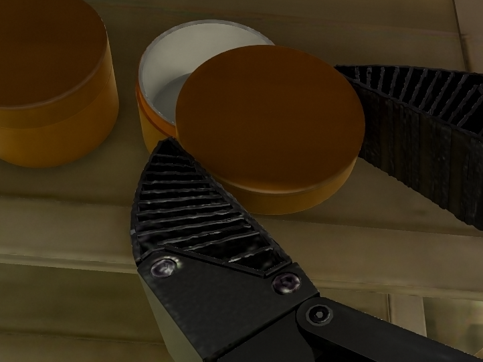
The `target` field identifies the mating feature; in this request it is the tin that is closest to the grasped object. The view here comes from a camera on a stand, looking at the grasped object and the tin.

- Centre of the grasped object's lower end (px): (267, 136)
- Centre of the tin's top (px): (214, 72)
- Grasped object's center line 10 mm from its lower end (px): (270, 114)
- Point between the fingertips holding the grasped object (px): (254, 135)
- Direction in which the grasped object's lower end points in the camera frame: [-0.06, 0.54, 0.84]
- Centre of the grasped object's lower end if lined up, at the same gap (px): (215, 57)
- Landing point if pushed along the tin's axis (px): (265, 150)
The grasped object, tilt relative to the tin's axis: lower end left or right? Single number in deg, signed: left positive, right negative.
-1
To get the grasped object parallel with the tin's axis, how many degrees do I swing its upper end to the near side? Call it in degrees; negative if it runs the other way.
+1
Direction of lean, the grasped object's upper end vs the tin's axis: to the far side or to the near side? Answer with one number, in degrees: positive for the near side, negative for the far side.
-1
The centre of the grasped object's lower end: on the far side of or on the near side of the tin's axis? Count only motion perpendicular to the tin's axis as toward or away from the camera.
Near side
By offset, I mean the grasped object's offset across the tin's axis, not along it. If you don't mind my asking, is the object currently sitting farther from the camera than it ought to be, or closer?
closer
